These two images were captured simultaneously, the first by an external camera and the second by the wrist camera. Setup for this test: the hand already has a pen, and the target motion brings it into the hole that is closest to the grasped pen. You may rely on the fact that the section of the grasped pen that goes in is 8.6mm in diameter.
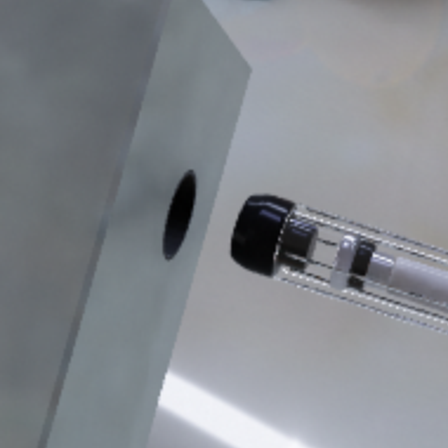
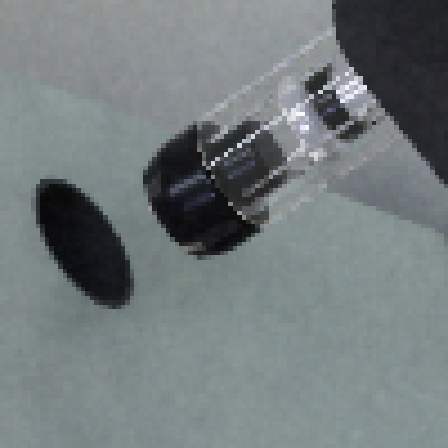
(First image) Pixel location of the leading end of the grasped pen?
(241, 226)
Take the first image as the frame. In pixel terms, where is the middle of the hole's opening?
(180, 215)
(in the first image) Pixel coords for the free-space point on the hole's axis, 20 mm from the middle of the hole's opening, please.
(354, 264)
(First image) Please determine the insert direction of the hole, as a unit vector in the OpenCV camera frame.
[-0.96, -0.27, 0.02]
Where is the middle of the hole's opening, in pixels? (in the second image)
(84, 242)
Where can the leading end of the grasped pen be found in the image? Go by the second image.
(174, 212)
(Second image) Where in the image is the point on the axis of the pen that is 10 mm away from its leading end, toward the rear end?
(292, 132)
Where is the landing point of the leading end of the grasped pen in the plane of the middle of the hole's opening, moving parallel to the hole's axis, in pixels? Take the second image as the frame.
(91, 272)
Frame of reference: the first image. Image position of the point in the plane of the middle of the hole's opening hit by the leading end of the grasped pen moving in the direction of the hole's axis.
(175, 208)
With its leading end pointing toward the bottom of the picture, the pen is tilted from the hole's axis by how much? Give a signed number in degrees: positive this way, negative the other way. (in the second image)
-2
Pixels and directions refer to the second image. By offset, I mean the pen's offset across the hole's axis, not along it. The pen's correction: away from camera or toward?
Away from the camera.
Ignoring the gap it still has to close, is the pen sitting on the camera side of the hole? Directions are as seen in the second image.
Yes
